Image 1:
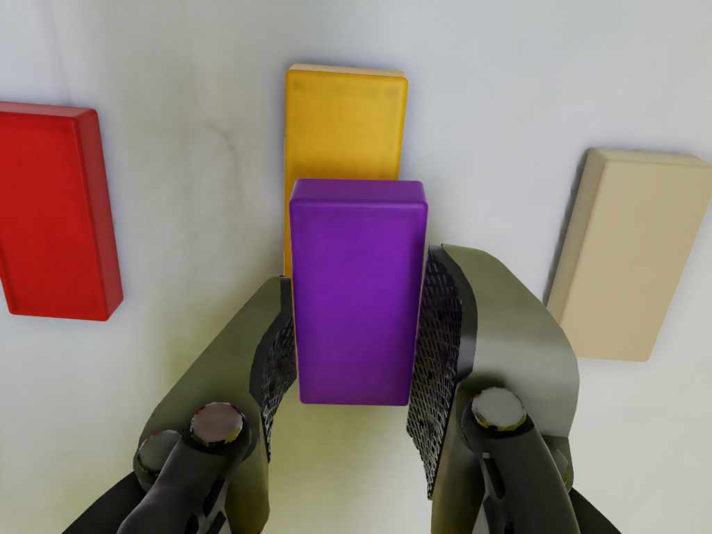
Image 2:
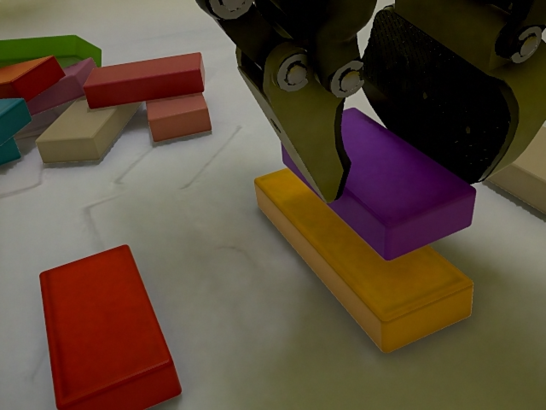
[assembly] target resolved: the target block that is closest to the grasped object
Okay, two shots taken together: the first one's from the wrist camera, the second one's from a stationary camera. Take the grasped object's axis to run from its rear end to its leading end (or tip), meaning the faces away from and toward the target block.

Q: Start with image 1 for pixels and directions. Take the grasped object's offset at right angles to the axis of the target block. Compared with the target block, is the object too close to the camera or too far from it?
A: Too far
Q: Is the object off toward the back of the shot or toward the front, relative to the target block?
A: Toward the back
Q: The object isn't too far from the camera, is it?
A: Yes, it is.
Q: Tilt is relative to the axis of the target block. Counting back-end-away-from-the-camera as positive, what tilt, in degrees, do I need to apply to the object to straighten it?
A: -5 degrees
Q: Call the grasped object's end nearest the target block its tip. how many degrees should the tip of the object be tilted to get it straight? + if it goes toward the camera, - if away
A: -5°
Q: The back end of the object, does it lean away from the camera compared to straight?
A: Yes
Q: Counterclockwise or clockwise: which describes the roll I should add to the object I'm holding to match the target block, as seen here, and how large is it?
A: Clockwise, 3°.
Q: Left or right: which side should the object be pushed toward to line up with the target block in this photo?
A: left
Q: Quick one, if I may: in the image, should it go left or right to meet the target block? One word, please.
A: left
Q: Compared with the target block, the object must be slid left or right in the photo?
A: Left
